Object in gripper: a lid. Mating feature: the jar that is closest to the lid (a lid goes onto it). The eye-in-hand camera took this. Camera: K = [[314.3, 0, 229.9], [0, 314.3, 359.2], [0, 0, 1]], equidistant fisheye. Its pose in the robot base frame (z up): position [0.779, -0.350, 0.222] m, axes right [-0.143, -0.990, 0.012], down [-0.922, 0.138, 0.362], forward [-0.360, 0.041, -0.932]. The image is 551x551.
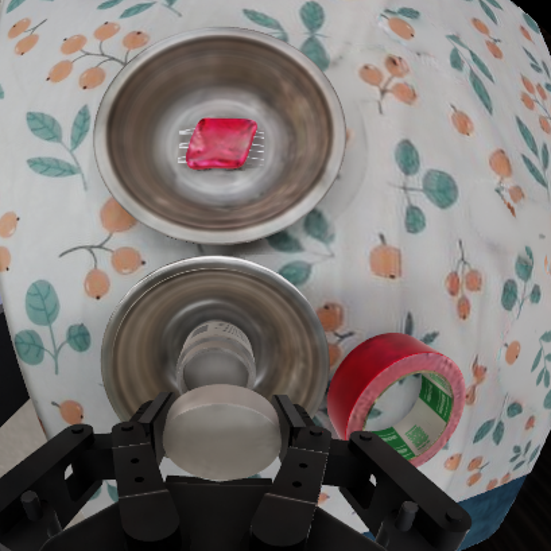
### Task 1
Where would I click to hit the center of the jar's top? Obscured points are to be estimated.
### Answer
(215, 383)

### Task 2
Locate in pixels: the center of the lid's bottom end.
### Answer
(222, 427)

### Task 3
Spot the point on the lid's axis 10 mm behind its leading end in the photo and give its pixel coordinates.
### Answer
(221, 444)

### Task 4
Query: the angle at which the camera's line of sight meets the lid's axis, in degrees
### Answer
46.5°

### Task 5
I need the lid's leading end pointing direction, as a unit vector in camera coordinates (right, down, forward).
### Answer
[0.01, -0.56, 0.83]

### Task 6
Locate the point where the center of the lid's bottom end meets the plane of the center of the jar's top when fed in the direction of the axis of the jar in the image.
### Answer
(223, 389)

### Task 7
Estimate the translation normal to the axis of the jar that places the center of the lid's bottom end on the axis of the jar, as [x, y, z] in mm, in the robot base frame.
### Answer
[4.2, 3.8, 0.0]

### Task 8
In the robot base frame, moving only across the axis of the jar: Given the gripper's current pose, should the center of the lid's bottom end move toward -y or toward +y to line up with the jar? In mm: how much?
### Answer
+y, 3.8 mm

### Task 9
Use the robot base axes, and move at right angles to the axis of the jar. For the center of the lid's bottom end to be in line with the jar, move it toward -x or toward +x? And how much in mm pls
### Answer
+x, 4.2 mm

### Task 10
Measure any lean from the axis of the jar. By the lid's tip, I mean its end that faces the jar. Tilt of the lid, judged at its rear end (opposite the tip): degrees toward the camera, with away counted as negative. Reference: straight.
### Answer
-12.9°

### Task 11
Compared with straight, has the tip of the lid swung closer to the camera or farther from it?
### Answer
closer

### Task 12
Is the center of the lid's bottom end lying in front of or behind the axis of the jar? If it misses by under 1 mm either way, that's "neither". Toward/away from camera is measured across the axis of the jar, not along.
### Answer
behind

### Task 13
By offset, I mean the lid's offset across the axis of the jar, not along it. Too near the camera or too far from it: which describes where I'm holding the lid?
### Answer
Too far from it.
